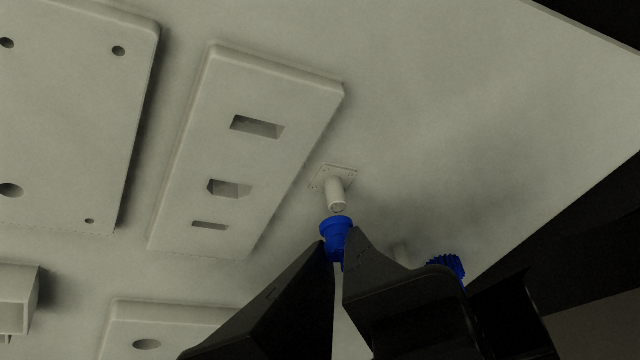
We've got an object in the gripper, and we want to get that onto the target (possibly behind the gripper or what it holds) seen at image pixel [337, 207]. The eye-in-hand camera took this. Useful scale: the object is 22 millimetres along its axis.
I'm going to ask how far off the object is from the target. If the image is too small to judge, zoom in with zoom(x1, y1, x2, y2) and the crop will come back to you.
zoom(280, 180, 380, 280)
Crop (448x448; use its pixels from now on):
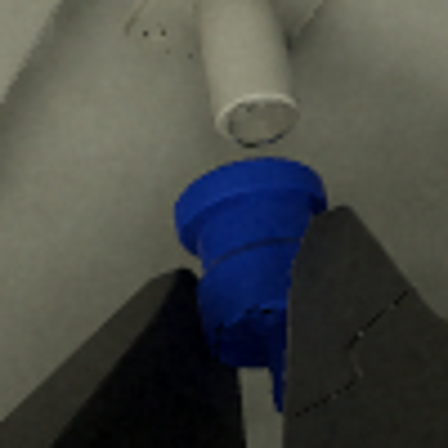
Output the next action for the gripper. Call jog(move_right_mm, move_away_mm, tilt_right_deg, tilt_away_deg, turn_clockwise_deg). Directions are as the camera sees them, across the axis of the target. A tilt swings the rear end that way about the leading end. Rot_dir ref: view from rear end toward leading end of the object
jog(2.4, -0.3, -2, -5, 0)
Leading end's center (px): (247, 196)
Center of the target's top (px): (258, 122)
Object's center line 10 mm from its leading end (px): (268, 289)
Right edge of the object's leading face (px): (322, 179)
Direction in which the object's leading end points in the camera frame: [-0.18, -0.80, 0.57]
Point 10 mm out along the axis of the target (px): (275, 206)
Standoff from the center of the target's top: 8.1 mm
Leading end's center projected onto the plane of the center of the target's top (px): (234, 129)
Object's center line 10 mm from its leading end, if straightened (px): (264, 284)
